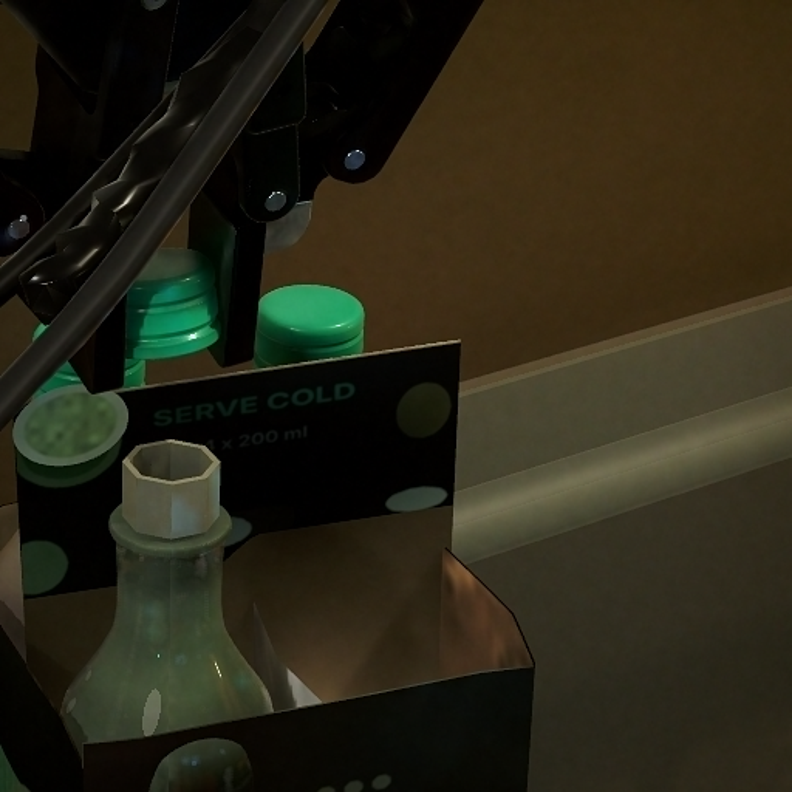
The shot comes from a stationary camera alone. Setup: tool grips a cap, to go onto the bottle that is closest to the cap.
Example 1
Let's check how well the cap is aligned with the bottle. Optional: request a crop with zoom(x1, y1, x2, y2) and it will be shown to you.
zoom(0, 130, 400, 530)
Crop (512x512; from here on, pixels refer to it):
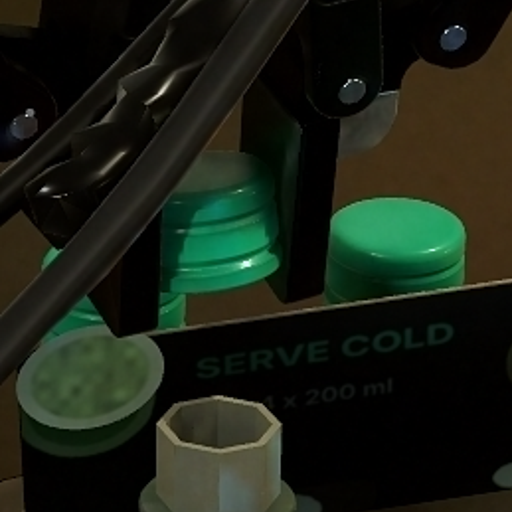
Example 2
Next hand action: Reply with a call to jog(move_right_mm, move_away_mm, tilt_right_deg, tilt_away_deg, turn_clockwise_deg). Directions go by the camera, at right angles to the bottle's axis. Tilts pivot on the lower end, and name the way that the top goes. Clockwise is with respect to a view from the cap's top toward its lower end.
jog(2.8, -3.5, 6, -6, 0)
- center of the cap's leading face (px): [204, 267]
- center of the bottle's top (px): [219, 424]
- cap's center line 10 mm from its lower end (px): [198, 210]
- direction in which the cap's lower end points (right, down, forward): [0.07, 0.94, 0.35]
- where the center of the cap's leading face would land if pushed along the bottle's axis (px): [202, 414]
